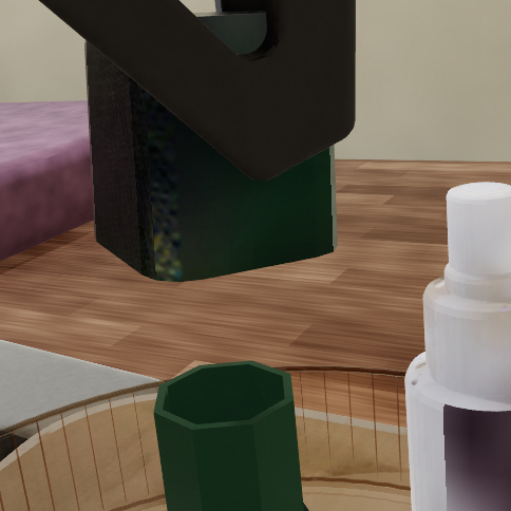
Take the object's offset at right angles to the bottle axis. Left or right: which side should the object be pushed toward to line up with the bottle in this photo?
left
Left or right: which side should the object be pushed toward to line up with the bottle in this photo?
left
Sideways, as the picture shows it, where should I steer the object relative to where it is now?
Further left
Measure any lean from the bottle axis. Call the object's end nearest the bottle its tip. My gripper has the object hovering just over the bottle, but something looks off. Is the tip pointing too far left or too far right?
Too far left.
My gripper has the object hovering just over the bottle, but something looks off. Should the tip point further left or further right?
Further right.
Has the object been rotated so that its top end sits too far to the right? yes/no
yes
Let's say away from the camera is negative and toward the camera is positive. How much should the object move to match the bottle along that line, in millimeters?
-8.0 mm
